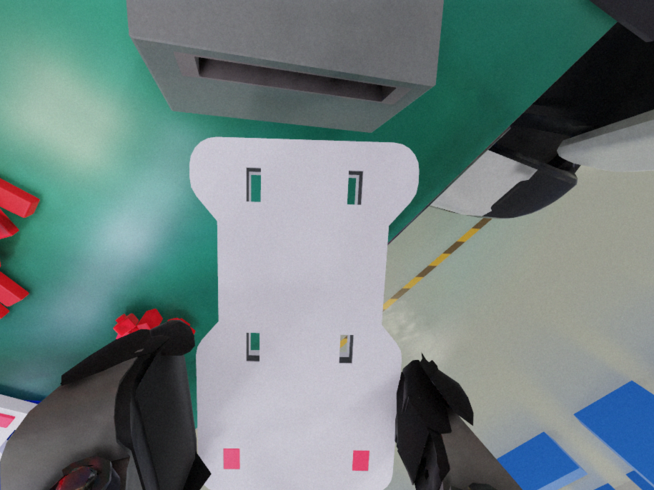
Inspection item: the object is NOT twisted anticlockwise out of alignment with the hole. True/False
False
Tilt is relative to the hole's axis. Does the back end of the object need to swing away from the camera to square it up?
Yes
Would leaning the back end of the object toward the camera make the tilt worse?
Yes
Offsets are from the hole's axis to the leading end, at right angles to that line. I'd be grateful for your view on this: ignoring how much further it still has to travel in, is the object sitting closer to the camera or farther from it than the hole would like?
closer
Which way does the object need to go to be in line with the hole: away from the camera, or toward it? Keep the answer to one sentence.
It needs to go away from the camera.
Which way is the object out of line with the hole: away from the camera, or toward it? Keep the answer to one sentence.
It is out of line toward the camera.
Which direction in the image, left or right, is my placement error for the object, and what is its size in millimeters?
Right, 2.1 mm
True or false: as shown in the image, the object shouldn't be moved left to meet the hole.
False
